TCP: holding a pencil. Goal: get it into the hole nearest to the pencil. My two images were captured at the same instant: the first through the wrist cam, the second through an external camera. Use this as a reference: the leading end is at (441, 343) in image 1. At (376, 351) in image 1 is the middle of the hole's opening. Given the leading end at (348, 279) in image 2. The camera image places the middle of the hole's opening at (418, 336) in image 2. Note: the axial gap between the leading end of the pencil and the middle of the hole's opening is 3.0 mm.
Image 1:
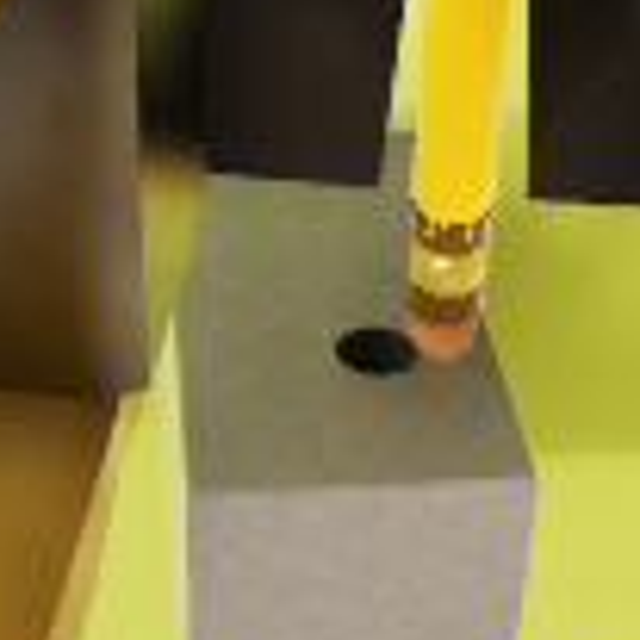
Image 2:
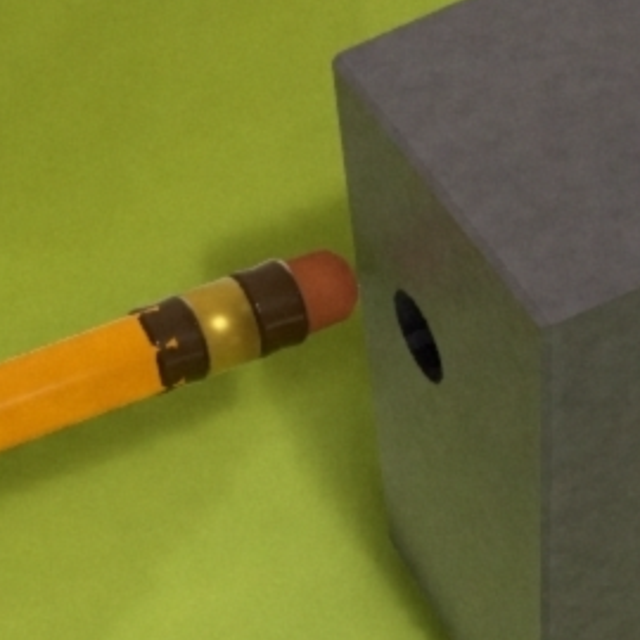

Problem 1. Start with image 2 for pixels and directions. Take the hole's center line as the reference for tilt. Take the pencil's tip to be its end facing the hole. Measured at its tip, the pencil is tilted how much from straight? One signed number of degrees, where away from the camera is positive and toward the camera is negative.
+6.9°
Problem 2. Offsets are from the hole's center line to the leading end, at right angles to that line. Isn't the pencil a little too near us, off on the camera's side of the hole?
No
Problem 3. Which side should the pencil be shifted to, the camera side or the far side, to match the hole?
The camera side, 1.1 mm.
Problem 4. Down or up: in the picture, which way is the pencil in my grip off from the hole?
up
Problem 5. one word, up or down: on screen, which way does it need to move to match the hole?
down
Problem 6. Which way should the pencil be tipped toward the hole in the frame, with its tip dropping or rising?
rising
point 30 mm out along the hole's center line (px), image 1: (394, 83)
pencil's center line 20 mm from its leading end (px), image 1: (454, 182)
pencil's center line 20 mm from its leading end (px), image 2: (121, 362)
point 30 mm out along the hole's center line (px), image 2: (75, 483)
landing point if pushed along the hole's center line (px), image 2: (382, 264)
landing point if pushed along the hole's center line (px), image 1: (439, 368)
